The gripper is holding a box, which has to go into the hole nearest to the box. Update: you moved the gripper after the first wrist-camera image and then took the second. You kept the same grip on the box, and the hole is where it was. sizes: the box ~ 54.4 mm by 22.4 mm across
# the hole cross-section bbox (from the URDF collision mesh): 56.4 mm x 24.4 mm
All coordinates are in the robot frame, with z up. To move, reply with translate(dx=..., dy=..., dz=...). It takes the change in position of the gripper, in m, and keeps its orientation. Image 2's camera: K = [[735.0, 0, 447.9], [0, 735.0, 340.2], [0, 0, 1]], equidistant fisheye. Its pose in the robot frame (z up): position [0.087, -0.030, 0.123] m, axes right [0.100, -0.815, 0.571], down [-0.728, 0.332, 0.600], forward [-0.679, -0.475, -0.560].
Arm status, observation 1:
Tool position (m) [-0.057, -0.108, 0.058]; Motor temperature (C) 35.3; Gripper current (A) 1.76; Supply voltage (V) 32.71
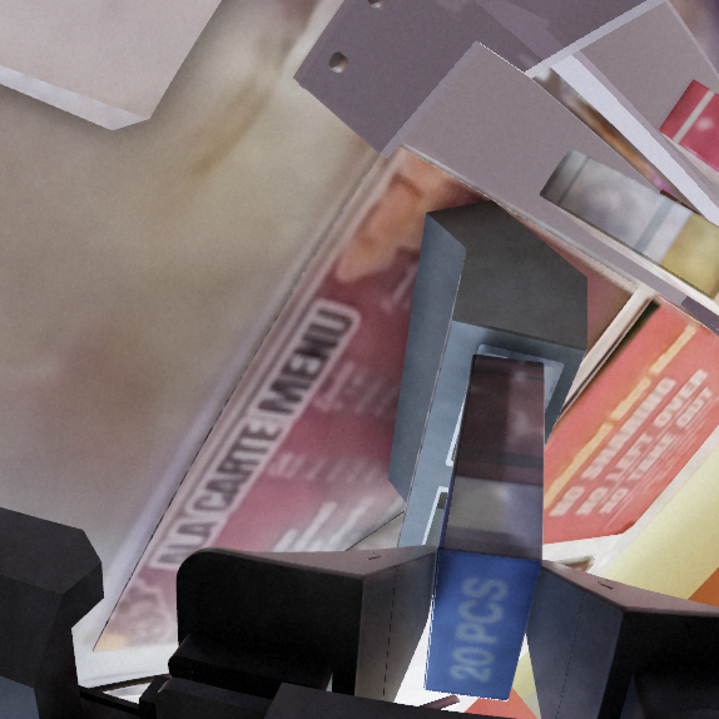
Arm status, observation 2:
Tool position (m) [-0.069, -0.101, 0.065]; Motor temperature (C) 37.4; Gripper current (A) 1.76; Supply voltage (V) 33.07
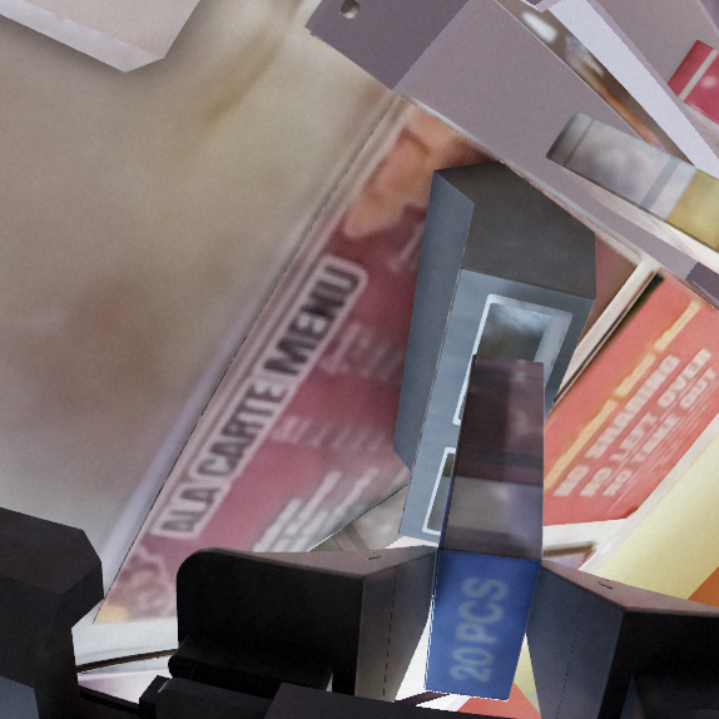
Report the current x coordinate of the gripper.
-0.069 m
